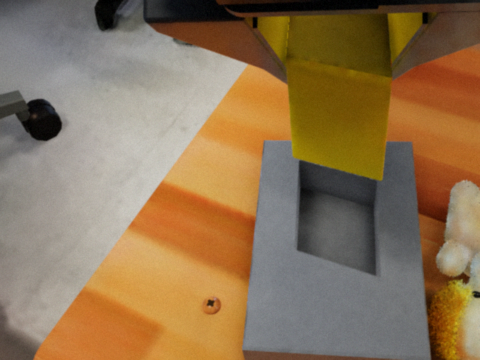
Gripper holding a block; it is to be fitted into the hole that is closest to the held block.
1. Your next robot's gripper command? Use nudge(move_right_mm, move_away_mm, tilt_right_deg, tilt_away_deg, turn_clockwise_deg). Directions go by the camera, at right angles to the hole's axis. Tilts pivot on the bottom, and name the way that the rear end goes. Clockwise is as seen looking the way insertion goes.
nudge(1.1, -5.2, 1, -3, 0)
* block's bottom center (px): (336, 124)
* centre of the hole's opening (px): (336, 214)
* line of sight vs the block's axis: 45°
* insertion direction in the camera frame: [0.11, 0.60, 0.79]
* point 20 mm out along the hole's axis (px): (338, 182)
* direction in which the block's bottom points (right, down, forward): [0.11, 0.64, 0.76]
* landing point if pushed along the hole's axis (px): (334, 202)
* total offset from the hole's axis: 5.3 mm
